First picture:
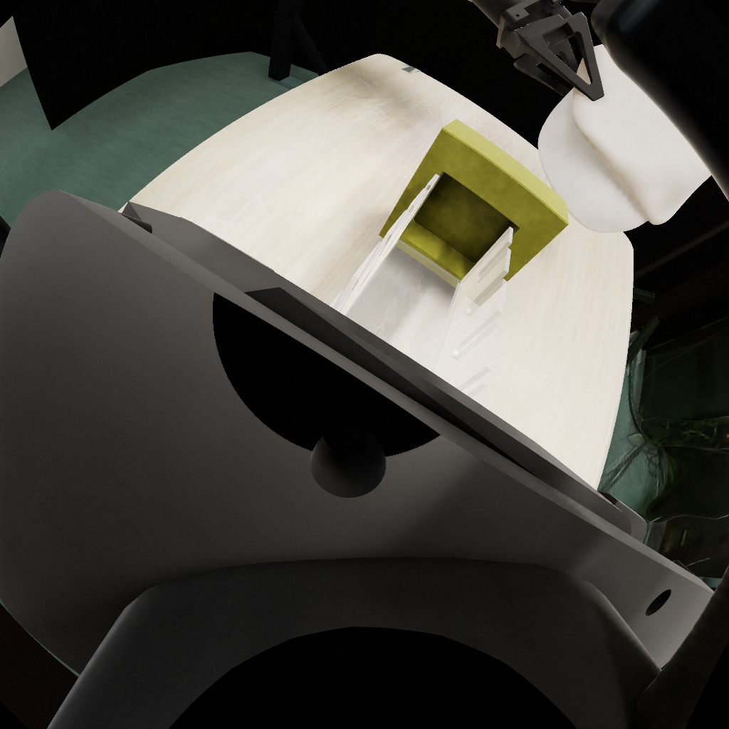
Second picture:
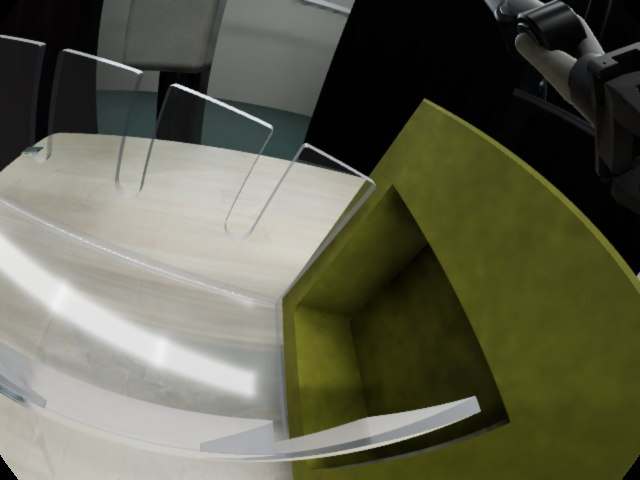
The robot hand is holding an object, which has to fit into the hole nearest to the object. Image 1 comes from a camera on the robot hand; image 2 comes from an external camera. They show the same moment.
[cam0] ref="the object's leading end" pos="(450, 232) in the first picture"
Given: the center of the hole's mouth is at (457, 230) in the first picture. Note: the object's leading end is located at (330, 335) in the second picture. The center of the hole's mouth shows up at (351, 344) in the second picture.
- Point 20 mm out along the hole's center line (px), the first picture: (450, 242)
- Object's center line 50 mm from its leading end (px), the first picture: (435, 264)
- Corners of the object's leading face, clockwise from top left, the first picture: (436, 173), (513, 228), (461, 285), (394, 239)
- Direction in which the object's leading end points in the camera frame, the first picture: [0.39, -0.71, 0.59]
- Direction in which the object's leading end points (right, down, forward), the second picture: [0.83, 0.33, 0.45]
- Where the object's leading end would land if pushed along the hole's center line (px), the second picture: (346, 337)
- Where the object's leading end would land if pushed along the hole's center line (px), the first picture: (452, 229)
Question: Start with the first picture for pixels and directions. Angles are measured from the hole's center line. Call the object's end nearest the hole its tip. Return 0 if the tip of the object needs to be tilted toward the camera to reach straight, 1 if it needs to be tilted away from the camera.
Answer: 0
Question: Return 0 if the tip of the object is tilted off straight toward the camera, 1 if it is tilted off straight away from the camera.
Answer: 1
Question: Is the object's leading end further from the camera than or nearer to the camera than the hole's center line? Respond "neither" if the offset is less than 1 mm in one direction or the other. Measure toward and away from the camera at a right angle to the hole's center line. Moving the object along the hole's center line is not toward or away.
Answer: Further
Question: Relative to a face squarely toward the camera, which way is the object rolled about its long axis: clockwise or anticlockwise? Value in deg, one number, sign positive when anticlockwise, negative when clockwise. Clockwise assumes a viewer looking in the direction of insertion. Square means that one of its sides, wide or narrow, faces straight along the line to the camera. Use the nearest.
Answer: -10.8
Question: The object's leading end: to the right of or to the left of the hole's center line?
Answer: Left
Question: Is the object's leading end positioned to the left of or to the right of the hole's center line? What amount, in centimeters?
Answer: Left, 0.3 cm
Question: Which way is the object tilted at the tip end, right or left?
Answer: Left
